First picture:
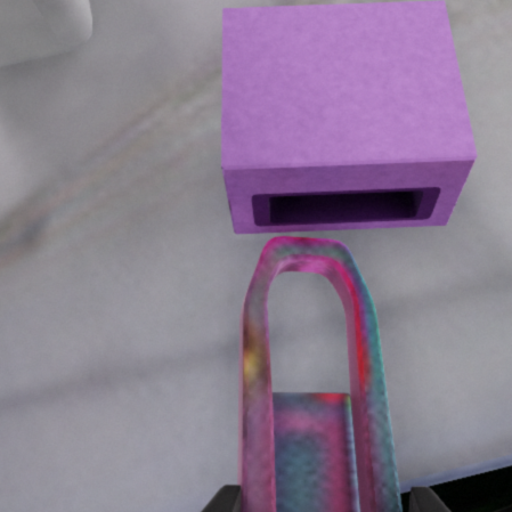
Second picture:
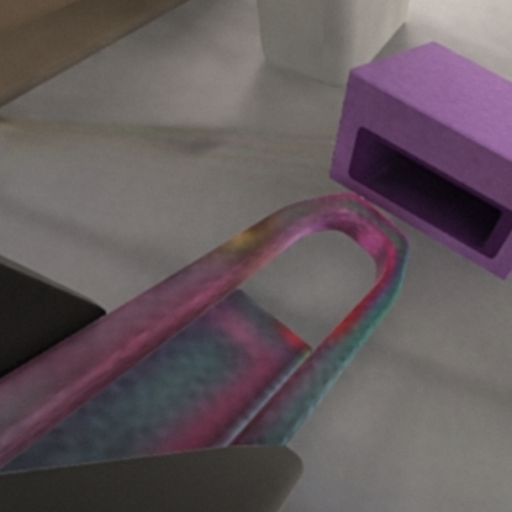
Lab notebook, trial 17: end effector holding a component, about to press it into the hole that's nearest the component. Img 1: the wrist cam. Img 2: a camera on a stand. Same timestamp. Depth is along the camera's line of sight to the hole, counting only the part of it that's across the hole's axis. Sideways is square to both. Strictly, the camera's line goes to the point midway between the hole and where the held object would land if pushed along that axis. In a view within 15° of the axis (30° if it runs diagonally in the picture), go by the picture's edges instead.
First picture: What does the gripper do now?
Turn the component 13° counterclockwise, as seen from its back end. Move the component 8.5 mm right and 11.6 mm toward the camera. Then slide it straight in.
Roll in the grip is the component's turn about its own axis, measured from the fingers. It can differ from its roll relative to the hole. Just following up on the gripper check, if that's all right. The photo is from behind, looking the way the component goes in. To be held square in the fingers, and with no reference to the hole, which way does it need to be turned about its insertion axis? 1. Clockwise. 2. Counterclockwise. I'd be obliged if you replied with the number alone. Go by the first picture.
2
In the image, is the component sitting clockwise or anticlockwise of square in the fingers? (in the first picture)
clockwise
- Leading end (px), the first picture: (303, 244)
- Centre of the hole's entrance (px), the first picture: (344, 207)
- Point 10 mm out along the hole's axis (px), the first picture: (349, 255)
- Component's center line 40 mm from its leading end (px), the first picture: (315, 445)
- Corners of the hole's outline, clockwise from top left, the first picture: (267, 196), (424, 190), (415, 217), (269, 223)
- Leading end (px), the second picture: (376, 224)
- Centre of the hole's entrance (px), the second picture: (427, 194)
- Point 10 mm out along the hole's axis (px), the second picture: (403, 217)
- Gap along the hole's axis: 1.1 mm
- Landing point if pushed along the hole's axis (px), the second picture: (379, 221)
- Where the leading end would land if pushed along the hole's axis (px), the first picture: (303, 239)
